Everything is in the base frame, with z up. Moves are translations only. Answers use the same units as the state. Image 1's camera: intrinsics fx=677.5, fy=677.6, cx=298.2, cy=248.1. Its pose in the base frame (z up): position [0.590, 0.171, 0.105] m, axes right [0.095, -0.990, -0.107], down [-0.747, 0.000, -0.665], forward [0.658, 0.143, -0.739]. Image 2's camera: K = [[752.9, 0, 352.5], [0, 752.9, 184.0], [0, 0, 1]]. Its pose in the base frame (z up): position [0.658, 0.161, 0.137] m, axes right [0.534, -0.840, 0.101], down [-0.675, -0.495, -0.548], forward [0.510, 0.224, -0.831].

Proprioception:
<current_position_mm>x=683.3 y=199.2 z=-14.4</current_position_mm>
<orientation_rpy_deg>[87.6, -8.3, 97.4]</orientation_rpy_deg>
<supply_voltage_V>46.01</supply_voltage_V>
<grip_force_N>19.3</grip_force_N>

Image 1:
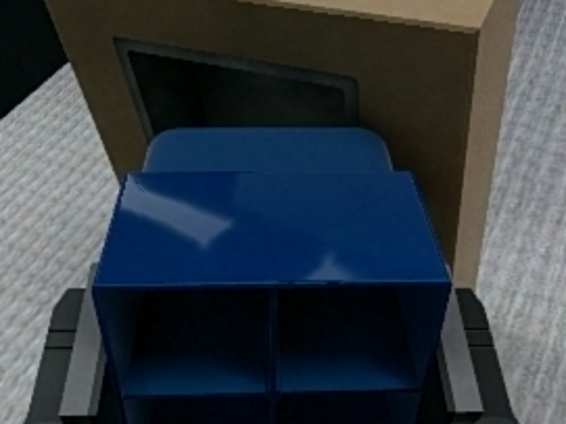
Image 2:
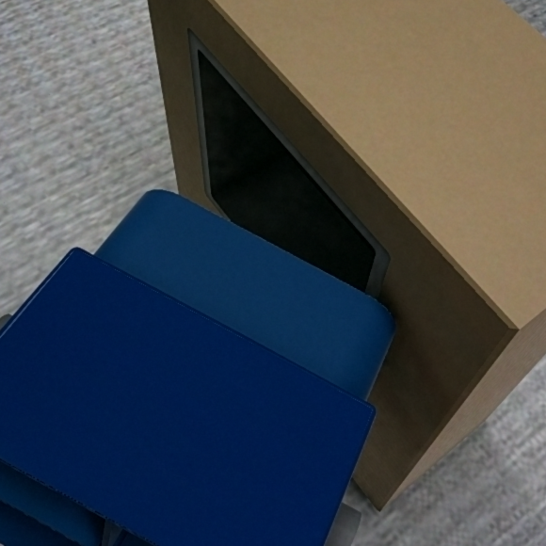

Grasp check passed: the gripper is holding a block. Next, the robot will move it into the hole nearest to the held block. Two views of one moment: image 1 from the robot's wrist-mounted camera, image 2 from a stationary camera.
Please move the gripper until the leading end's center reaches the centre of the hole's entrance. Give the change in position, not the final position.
x=23.2 y=8.9 z=2.6
